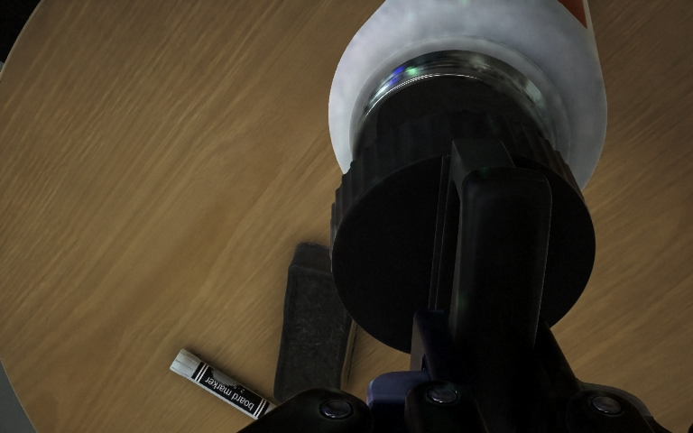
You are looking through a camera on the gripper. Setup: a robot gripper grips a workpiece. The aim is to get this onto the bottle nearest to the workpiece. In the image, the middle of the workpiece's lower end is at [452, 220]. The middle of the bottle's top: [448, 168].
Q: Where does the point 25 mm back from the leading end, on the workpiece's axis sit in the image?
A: [463, 275]
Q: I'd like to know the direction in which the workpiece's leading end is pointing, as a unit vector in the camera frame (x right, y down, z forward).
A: [0.00, -0.55, 0.83]
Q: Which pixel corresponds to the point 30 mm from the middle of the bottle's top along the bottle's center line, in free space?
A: [433, 216]
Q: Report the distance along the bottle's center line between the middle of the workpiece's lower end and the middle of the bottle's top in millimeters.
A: 10.6 mm
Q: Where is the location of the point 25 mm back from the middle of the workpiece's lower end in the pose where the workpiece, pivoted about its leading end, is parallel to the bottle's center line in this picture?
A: [440, 265]
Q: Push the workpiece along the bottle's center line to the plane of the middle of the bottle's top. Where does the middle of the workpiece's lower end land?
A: [456, 203]
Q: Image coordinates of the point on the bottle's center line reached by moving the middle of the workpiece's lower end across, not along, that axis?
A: [443, 184]
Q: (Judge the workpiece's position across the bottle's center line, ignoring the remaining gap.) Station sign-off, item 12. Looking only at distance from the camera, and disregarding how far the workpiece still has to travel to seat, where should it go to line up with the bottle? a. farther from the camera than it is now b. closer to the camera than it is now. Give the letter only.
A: b
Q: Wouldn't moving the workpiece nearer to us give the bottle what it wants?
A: Yes
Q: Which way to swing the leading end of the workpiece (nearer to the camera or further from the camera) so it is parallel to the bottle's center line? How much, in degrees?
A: 3° further
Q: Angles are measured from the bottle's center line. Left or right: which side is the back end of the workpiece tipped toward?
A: Right
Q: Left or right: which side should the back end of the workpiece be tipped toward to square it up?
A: Left
